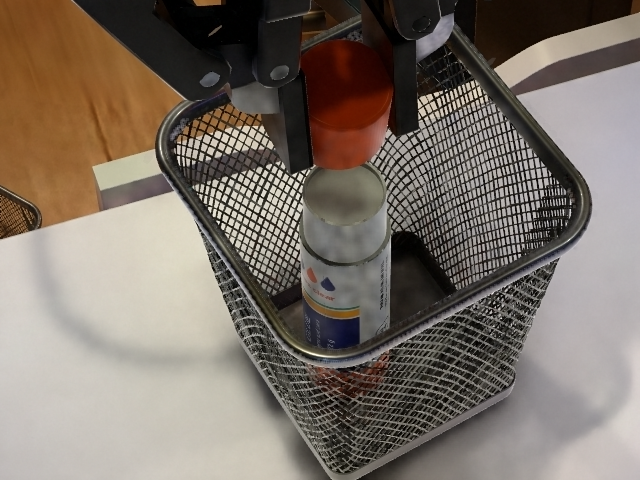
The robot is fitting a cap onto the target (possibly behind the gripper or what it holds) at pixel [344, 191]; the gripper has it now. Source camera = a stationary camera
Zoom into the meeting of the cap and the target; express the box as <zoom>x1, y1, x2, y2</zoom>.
<zoom>170, 0, 440, 270</zoom>
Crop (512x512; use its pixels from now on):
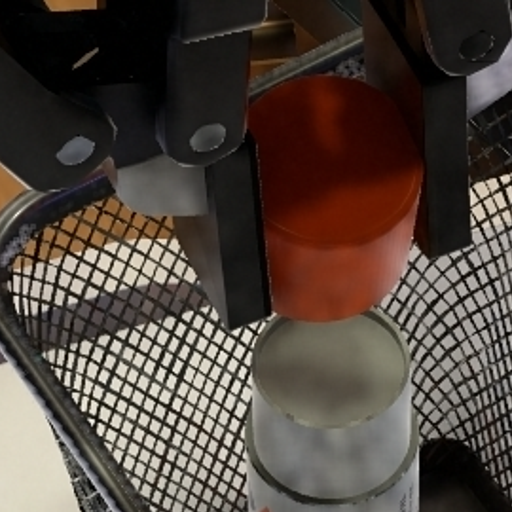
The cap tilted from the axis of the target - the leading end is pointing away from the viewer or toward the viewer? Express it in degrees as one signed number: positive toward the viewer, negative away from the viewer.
-11
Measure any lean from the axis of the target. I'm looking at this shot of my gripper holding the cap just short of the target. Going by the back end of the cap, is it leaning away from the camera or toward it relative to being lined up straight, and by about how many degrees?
Toward the camera, 11°
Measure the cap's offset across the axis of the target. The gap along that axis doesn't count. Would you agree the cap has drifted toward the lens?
No
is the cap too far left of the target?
yes
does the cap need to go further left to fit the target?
no
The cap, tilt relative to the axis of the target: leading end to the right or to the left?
Left
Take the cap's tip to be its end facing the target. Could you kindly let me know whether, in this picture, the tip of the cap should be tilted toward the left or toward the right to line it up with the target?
The tip should be tilted toward the right.
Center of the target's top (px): (330, 362)
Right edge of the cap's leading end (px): (410, 237)
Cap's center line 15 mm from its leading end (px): (322, 190)
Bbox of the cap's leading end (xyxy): [221, 151, 409, 322]
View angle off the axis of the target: 34°
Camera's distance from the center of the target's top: 57.0 cm
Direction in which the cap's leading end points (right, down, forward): [-0.05, 0.38, 0.92]
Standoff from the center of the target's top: 0.0248 m
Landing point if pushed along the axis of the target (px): (318, 334)
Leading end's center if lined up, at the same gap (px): (329, 264)
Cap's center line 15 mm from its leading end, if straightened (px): (314, 173)
